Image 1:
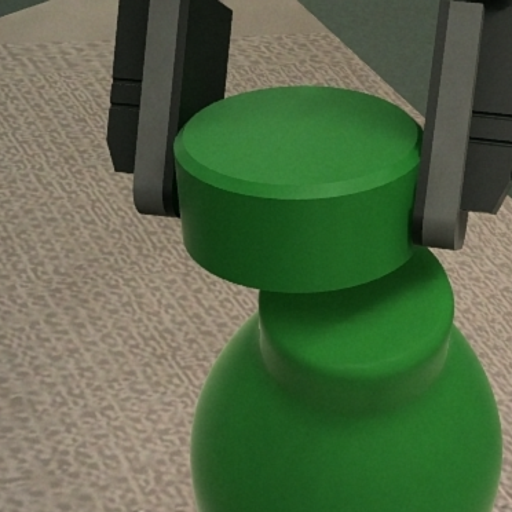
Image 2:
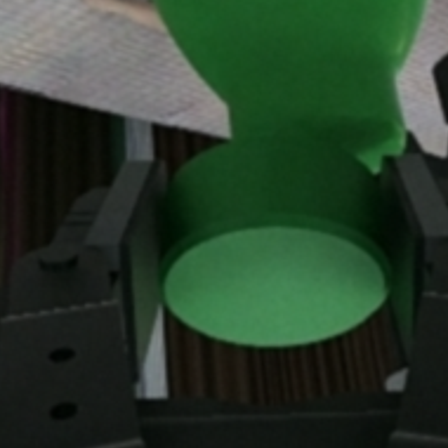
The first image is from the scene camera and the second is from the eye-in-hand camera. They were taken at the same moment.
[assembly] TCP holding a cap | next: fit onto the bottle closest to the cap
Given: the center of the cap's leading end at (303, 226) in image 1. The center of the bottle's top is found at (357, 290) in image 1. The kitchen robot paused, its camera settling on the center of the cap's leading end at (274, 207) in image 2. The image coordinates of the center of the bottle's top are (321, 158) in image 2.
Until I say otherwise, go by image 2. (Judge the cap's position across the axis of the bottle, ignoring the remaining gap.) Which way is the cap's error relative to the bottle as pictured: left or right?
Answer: Left
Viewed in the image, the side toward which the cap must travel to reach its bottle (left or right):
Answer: Right
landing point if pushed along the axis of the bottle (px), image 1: (303, 265)
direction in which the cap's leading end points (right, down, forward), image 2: [-0.03, -0.70, 0.72]
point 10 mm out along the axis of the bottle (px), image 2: (329, 207)
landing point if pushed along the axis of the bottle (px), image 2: (268, 157)
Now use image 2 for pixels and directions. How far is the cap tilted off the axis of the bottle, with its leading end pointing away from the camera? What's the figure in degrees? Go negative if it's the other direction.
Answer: 17
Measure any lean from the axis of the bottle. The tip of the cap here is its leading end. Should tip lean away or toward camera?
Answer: toward
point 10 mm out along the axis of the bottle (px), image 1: (359, 252)
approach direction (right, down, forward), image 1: [-0.05, 0.64, 0.77]
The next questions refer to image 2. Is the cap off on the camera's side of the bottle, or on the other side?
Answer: the camera's side
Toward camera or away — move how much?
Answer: 3.9 mm away from the camera.
